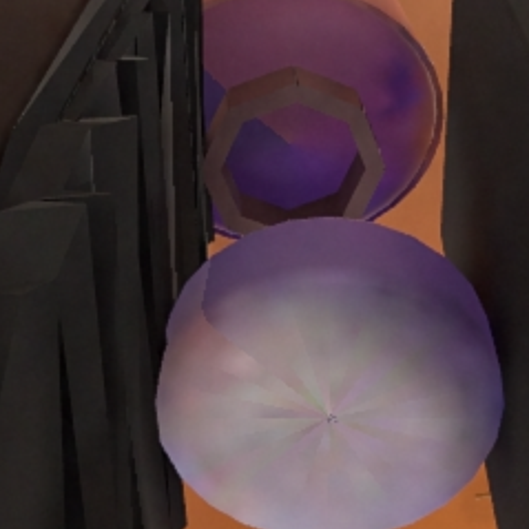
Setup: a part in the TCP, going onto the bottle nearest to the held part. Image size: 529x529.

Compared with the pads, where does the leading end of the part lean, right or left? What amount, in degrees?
0°

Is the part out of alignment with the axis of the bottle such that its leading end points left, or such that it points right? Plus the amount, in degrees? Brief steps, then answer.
Leading end at [329, 339]
10 mm back along its center line: [331, 451]
If it were straight, that would be at [350, 461]
The difference has a component of 16.9 px left
At about 21.1 px/mm, that's 16.9 / 21.1 = 0.8 mm
Its rear end leans asin(0.8 / 10) = 5° that way, so its leading end points right
Answer: right, 5°
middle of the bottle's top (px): [294, 170]
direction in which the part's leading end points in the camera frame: [-0.04, -0.28, 0.96]
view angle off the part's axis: 31°
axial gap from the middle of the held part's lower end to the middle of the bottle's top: 21.0 mm
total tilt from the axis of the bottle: 6°
